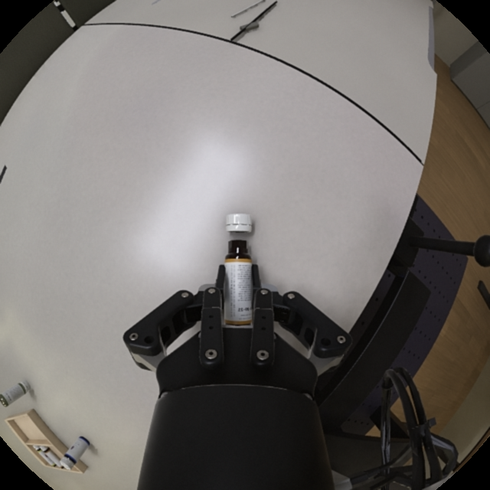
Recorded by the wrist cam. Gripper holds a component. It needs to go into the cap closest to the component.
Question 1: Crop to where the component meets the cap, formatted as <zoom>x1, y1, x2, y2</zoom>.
<zoom>200, 200, 320, 320</zoom>
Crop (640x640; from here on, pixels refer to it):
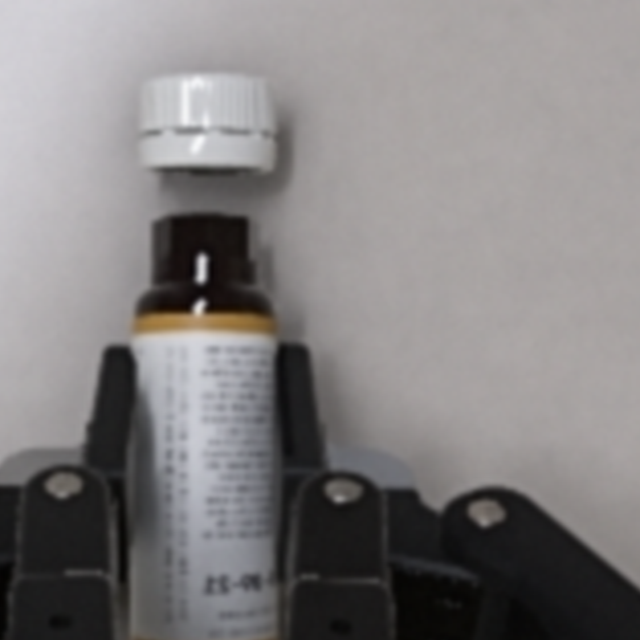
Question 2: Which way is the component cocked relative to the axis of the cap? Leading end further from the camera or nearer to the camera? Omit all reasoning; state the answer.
further
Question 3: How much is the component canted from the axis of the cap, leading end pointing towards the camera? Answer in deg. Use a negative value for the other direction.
-9.1
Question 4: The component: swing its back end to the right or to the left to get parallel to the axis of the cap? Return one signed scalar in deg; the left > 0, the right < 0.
0.3
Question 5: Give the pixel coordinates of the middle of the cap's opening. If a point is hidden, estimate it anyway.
[207, 169]
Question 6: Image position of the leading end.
[205, 222]
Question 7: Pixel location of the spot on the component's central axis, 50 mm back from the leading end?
[204, 524]
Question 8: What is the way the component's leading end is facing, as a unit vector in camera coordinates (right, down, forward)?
[0.00, -0.99, 0.17]
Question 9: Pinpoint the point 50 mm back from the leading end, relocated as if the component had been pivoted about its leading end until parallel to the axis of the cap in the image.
[202, 517]
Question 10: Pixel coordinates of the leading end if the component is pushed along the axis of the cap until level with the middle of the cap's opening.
[206, 169]
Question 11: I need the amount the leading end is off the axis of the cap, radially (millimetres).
0 mm
